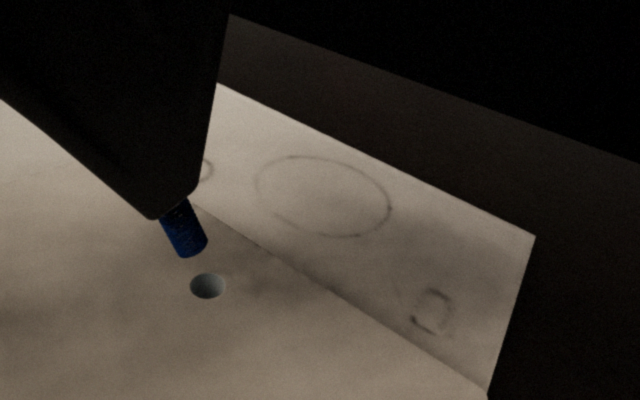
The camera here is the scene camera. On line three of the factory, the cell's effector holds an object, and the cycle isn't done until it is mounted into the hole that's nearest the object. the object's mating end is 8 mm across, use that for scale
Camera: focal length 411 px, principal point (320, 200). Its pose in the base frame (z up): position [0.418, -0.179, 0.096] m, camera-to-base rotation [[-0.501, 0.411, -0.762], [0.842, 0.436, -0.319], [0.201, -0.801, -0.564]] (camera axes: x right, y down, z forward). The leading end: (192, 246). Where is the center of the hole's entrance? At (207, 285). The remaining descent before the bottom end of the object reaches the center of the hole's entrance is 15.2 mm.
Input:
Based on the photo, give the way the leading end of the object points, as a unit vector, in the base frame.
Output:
[-0.22, 0.33, -0.92]

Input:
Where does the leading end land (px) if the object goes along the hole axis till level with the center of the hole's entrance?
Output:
(191, 287)

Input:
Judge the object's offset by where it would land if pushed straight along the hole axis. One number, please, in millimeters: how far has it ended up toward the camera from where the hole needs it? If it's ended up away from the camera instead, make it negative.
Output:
+1.0 mm

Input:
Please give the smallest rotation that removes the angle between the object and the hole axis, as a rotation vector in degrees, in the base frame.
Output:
[-19, -13, 0]

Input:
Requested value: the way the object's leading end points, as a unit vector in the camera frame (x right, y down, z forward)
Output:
[0.20, 0.79, 0.58]

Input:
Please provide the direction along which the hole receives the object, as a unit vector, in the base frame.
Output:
[0.00, 0.00, -1.00]

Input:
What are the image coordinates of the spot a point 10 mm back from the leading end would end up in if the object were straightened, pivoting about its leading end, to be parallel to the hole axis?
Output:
(193, 215)

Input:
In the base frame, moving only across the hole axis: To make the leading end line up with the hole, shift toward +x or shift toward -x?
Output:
-x

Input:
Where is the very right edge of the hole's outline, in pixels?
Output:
(225, 285)

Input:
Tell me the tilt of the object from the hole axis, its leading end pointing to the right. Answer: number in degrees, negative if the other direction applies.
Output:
23.0

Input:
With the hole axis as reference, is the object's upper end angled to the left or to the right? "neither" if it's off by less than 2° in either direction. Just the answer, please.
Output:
left

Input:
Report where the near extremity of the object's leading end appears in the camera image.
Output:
(191, 257)
